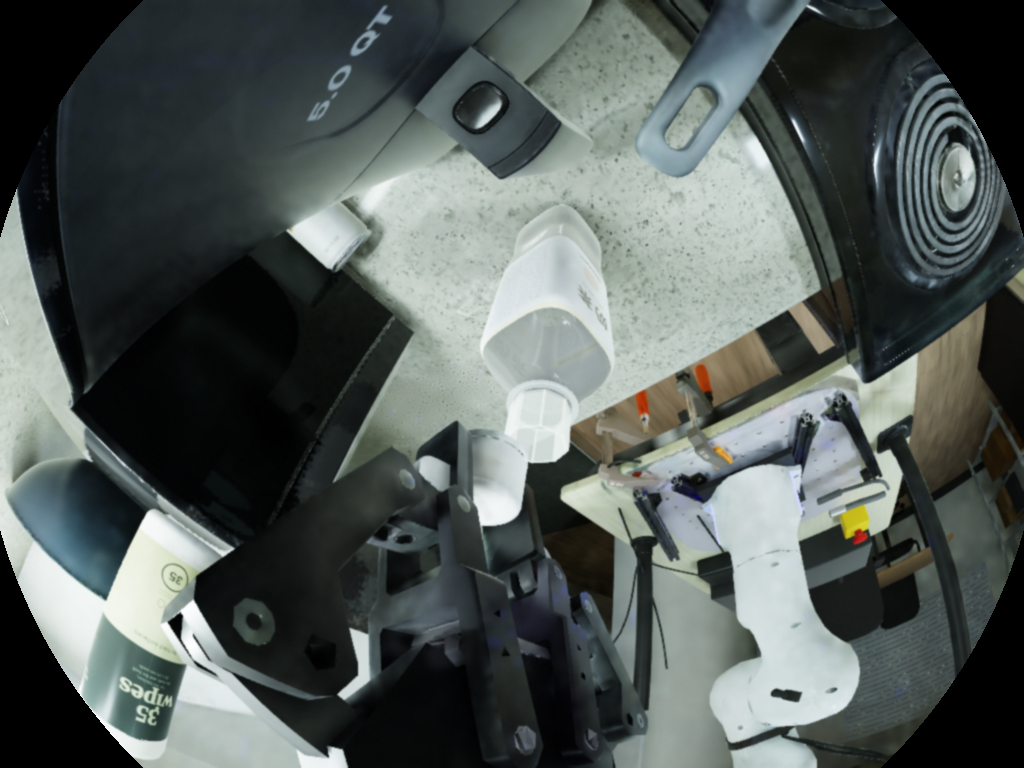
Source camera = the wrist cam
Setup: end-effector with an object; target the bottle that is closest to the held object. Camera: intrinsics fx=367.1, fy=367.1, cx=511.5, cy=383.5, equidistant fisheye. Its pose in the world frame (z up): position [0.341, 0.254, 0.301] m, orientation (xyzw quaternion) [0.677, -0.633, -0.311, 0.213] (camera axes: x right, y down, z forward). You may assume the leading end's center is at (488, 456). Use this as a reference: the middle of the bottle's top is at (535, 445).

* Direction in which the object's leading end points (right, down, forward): [0.15, -0.63, 0.76]
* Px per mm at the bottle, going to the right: 2.5
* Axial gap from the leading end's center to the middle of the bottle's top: 9 mm
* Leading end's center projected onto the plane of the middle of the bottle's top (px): (492, 438)

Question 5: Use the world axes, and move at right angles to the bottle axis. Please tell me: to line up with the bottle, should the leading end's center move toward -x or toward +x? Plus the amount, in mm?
-x, 1 mm

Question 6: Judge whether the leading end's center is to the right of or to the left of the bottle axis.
Left

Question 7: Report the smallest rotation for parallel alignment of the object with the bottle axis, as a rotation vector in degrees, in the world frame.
[0, -4, 0]

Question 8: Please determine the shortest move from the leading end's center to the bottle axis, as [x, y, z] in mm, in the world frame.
[-0.5, -17.5, 0.0]

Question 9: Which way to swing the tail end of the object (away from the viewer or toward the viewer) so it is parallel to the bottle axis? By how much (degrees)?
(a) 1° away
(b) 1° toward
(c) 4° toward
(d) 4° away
d

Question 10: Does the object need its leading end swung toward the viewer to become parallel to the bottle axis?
Yes

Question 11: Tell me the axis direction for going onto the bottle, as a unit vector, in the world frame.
[0.00, 0.00, -1.00]
